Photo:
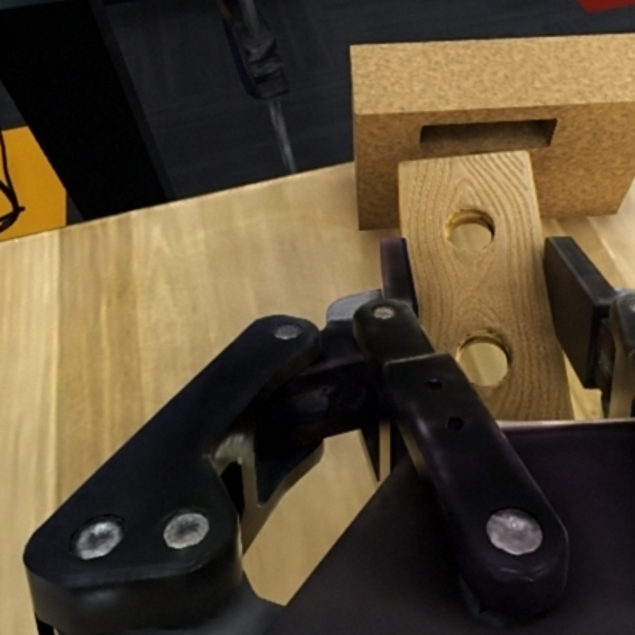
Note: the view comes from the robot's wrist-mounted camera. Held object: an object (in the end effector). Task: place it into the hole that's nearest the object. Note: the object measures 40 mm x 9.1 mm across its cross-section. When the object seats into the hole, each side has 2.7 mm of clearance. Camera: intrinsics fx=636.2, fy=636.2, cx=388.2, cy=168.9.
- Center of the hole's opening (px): (487, 136)
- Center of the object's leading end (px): (462, 161)
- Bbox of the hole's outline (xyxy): [418, 118, 558, 154]
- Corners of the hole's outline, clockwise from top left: (421, 125), (558, 118), (549, 147), (418, 154)
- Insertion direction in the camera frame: [-0.09, -0.77, 0.63]
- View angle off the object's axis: 56 degrees
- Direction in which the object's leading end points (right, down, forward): [-0.02, -0.83, 0.56]
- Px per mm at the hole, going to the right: 3.0
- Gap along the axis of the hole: 14.7 mm
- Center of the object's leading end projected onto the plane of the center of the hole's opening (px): (455, 127)
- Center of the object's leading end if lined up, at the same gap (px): (495, 170)
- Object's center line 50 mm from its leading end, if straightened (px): (493, 307)
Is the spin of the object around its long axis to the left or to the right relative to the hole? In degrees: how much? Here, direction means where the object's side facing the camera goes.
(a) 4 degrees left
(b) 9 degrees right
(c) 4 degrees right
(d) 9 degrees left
d
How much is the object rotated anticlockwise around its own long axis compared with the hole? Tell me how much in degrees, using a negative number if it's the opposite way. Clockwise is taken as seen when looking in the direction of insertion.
9
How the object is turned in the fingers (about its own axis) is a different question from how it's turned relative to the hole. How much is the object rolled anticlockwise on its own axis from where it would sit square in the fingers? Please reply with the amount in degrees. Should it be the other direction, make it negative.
9
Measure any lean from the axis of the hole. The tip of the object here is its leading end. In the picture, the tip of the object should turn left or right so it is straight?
left
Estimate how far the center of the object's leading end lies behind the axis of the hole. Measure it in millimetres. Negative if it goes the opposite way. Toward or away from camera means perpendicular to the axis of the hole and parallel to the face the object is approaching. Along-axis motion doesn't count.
-8.2
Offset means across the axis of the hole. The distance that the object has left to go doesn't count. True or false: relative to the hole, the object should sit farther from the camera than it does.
True
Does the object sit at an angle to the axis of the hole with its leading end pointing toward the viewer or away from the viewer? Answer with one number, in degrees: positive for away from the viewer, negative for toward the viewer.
-4
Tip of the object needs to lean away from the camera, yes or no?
Yes
